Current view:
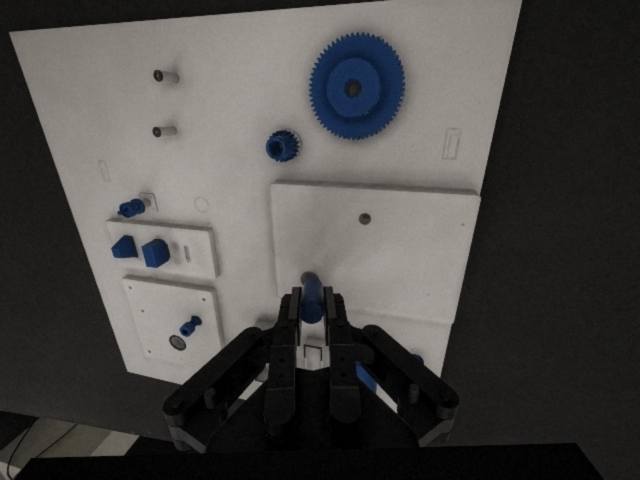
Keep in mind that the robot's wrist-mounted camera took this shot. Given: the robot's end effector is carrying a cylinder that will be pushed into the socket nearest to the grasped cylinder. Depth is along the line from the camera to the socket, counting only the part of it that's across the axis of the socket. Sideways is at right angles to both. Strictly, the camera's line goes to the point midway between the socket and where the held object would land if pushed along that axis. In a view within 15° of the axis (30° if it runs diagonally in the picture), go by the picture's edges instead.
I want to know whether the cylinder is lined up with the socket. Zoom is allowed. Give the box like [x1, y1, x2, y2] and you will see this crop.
[270, 240, 370, 340]
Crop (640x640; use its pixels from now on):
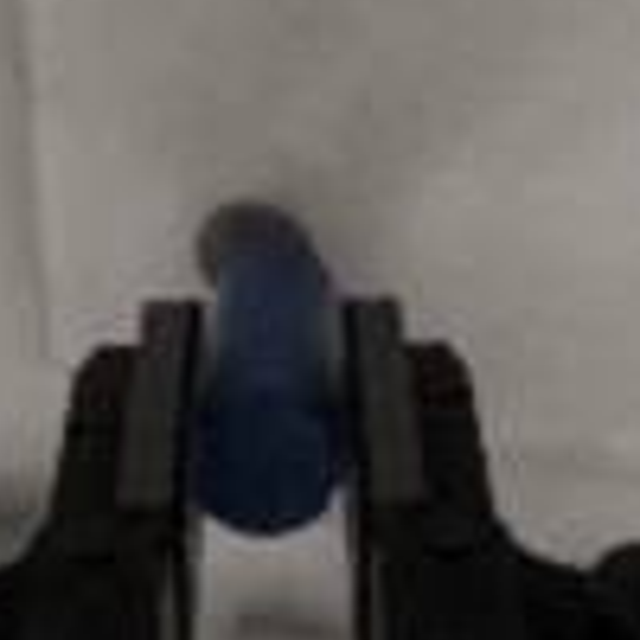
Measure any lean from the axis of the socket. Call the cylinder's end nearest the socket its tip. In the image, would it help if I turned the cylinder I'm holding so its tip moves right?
Yes
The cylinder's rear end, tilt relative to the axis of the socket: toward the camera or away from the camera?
Toward
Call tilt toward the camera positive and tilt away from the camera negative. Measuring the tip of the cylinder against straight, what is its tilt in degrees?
-18°
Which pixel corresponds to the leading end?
[276, 301]
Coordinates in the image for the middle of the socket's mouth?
[254, 257]
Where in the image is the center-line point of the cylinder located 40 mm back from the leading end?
[269, 428]
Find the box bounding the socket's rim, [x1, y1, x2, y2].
[194, 202, 315, 311]
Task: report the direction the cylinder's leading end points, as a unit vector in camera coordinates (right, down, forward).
[0.00, -0.19, 0.98]
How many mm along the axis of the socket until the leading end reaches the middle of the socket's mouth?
9.4 mm
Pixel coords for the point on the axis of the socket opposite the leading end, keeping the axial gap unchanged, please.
[234, 294]
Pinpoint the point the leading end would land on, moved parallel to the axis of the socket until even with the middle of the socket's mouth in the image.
[295, 264]
